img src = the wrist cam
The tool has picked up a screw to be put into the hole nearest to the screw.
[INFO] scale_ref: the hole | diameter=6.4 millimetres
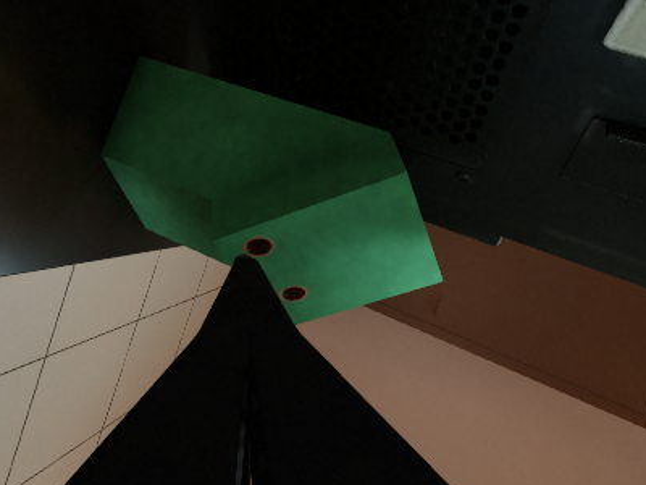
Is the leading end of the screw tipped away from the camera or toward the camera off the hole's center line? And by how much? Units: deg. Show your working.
Leading end at x=243, y=261
10 mm back along its center line: x=244, y=285
If it were straight, that would be at x=245, y=296
The difference has a component of 8.4 px toward the camera
At about 2.53 px/mm, that's 8.4 / 2.53 = 3.3 mm
Its rear end leans asin(3.3 / 10) = 19° that way, so its leading end points away from the camera
So: away, 19°

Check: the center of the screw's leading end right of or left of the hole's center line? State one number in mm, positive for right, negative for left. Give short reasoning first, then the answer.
Leading end at x=243, y=261, hole at x=258, y=246
Gap along the axis ≈ 2.6 mm
Pushed straight in, it lands at x=243, y=252
Its miss has a component of 15.7 px left
Scale that way ≈ 4.05 px/mm
Offset = 15.7 / 4.05 = 3.9 mm
So: -3.9

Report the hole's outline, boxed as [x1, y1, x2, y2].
[245, 238, 271, 255]

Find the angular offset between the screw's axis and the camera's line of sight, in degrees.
33°

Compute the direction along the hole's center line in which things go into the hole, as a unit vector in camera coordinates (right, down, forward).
[-0.07, -0.68, 0.73]
